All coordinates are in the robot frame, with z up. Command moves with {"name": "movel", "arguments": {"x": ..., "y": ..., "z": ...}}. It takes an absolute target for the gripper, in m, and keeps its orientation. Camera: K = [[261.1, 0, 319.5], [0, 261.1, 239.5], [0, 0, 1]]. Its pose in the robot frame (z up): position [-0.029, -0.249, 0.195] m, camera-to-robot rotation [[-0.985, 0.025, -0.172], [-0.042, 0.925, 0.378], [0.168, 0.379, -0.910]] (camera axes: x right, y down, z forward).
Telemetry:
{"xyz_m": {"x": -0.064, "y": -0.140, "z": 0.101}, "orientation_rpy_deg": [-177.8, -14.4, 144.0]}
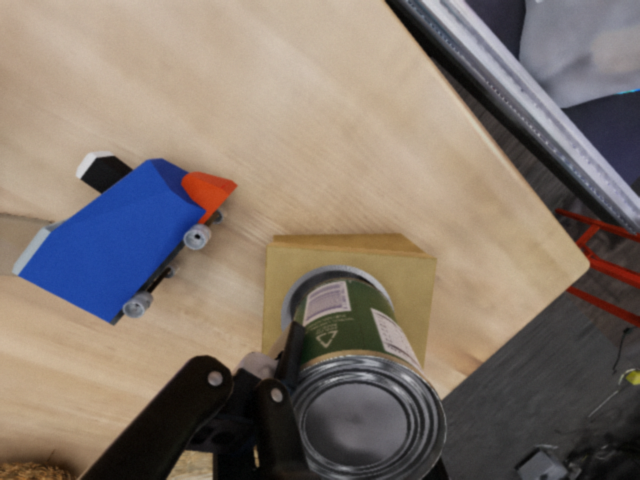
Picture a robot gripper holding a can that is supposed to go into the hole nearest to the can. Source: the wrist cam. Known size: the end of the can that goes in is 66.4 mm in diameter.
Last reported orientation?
[-177.8, -14.4, 144.0]
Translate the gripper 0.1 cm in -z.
{"name": "movel", "arguments": {"x": -0.064, "y": -0.140, "z": 0.100}}
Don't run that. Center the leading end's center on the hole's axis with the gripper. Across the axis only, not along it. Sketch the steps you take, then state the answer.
Now at {"x": -0.064, "y": -0.140, "z": 0.101}
Move by {"x": 0.004, "y": -0.001, "z": -0.001}
x: -0.064 + 0.004 = -0.060
y: -0.140 - 0.001 = -0.141
z: 0.101 - 0.001 = 0.100
Answer: {"name": "movel", "arguments": {"x": -0.060, "y": -0.141, "z": 0.100}}
